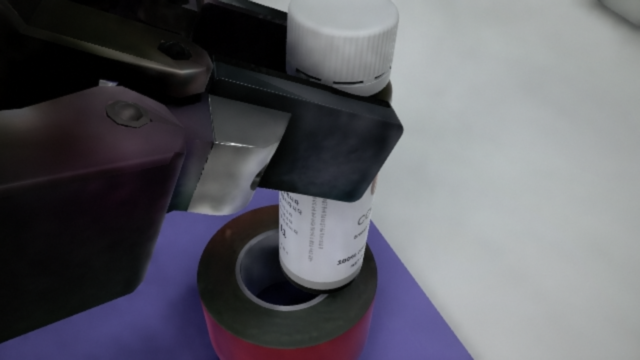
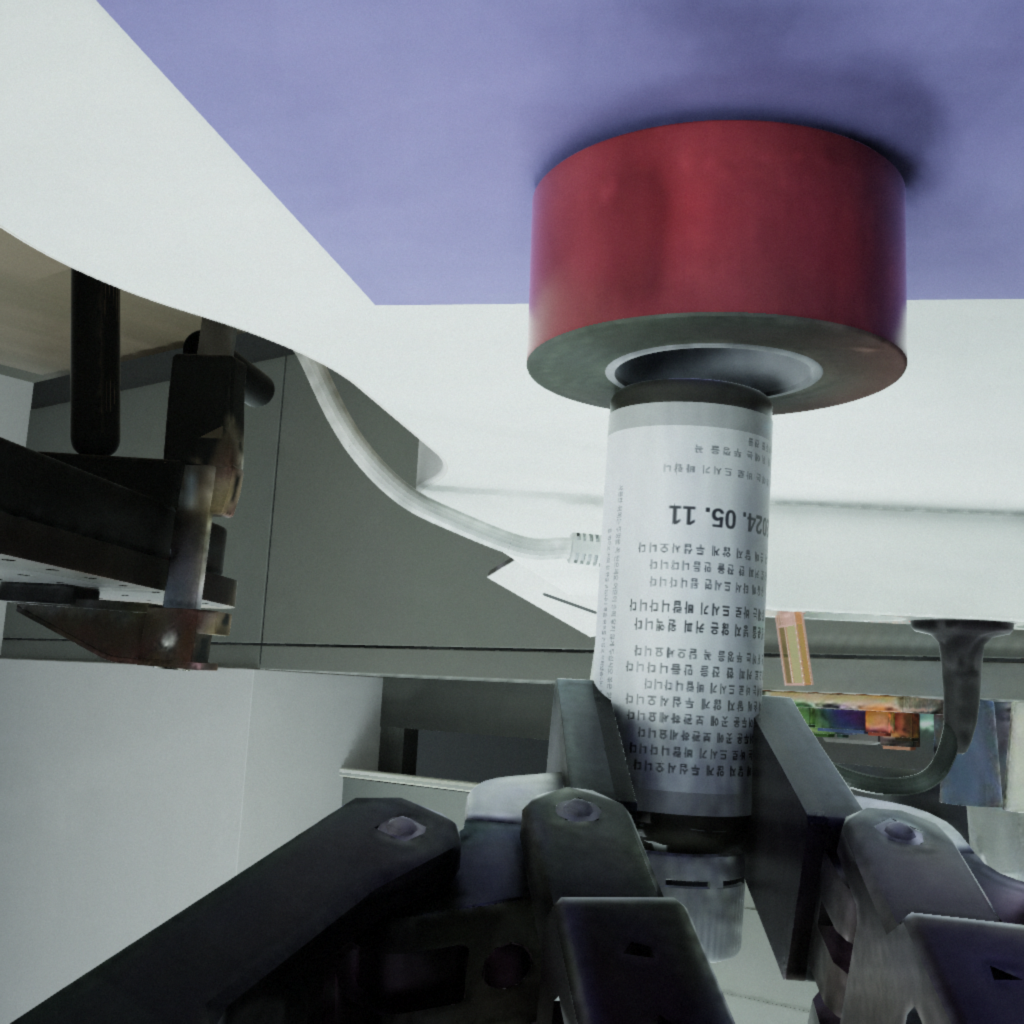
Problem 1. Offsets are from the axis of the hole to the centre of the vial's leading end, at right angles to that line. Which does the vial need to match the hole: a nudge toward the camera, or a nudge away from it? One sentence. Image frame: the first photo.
It needs a nudge toward the camera.
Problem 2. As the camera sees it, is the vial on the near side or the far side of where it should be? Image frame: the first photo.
the far side
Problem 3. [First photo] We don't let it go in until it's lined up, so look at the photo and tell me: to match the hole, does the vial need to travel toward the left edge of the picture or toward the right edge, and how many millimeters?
Toward the left edge, 10 mm
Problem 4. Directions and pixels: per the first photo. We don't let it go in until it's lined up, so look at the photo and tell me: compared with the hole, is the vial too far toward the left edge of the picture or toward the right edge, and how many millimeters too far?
Toward the right edge, 10 mm
